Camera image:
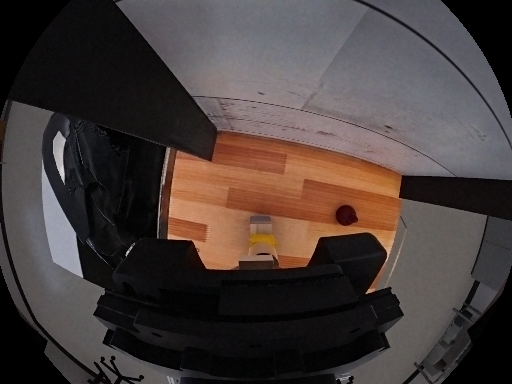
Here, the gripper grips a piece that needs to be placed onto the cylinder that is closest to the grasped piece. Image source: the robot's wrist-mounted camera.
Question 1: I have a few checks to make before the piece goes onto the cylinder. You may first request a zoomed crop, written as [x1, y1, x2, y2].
[200, 210, 300, 310]
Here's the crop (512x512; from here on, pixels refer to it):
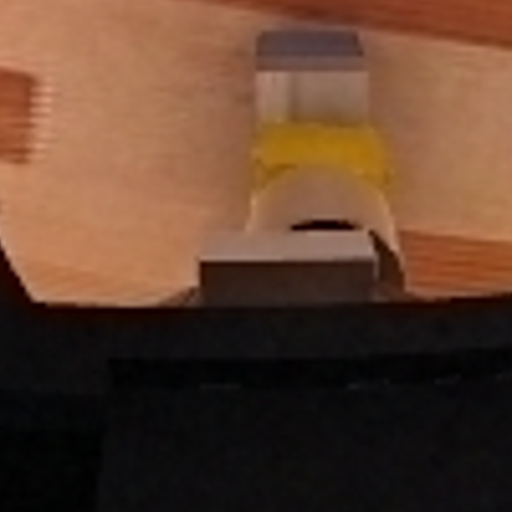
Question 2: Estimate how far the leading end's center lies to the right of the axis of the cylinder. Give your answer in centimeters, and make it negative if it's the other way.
-0.73
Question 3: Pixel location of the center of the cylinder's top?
(325, 291)
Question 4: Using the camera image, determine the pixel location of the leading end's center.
(286, 304)
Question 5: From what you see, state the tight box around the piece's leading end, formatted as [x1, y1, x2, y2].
[201, 228, 368, 373]
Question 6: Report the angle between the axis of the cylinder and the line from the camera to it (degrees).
28°
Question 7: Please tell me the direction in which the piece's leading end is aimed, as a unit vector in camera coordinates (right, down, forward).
[-0.02, 0.00, 1.00]
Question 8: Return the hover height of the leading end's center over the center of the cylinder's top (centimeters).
0.39 cm
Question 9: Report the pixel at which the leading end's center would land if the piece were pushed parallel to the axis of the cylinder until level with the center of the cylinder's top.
(286, 294)
